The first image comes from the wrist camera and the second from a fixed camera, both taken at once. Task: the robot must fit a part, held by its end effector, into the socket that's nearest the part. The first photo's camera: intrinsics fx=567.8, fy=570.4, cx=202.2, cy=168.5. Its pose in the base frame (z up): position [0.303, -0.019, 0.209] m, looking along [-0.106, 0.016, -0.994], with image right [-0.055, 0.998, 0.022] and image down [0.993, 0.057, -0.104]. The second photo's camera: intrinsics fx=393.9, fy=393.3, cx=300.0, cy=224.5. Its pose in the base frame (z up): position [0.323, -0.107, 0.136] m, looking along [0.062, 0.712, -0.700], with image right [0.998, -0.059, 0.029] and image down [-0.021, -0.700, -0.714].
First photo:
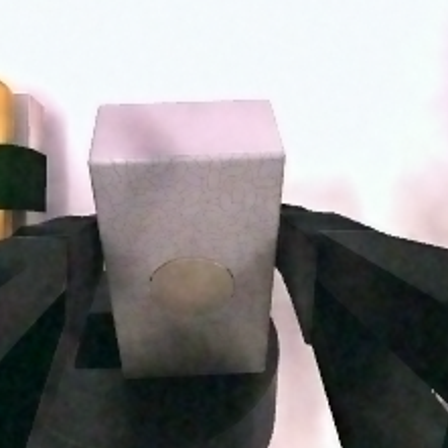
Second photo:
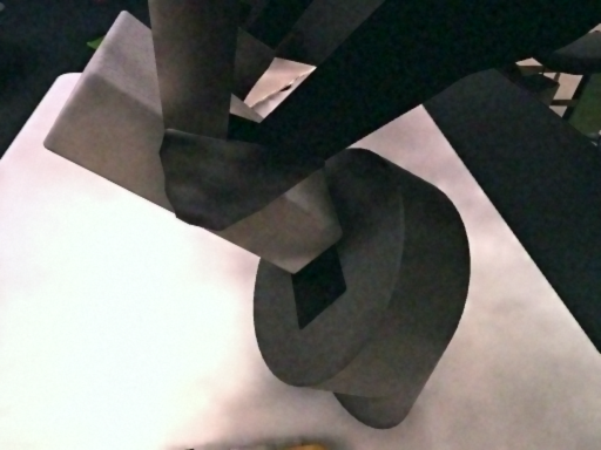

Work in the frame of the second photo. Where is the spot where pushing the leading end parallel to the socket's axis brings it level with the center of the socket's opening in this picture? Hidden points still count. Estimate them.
x=315, y=217
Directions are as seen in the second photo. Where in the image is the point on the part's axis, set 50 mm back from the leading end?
x=167, y=123
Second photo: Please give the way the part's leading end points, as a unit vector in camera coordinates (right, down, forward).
[0.70, 0.43, 0.57]
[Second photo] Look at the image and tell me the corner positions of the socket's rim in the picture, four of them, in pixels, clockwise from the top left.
x=321, y=193, x=347, y=289, x=299, y=331, x=285, y=235
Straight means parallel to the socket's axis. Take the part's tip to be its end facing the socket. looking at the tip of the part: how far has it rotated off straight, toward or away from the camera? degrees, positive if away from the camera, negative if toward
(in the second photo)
+7°
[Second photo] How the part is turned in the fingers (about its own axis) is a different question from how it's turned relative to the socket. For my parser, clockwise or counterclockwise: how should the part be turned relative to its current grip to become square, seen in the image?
clockwise
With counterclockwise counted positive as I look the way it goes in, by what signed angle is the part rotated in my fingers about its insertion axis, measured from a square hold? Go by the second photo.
2°
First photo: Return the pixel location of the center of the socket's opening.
x=148, y=337
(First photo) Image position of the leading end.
x=193, y=343
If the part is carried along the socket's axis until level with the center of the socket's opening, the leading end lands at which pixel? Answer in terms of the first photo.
x=193, y=351
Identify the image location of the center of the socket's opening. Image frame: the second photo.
x=311, y=258
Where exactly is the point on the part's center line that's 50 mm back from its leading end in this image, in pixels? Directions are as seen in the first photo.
x=188, y=202
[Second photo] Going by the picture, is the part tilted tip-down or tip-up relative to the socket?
tip-down
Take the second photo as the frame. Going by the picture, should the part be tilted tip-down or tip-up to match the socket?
tip-up
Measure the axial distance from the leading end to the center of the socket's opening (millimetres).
2.9 mm
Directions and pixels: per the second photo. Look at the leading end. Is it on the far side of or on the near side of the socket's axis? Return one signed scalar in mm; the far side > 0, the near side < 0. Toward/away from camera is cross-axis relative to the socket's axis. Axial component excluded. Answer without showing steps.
6.3
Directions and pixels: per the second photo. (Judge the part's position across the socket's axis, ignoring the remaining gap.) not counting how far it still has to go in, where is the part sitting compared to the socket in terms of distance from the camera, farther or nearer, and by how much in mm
farther, 6.3 mm
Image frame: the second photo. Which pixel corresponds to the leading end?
x=308, y=214
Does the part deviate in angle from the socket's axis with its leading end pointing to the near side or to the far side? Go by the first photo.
far side
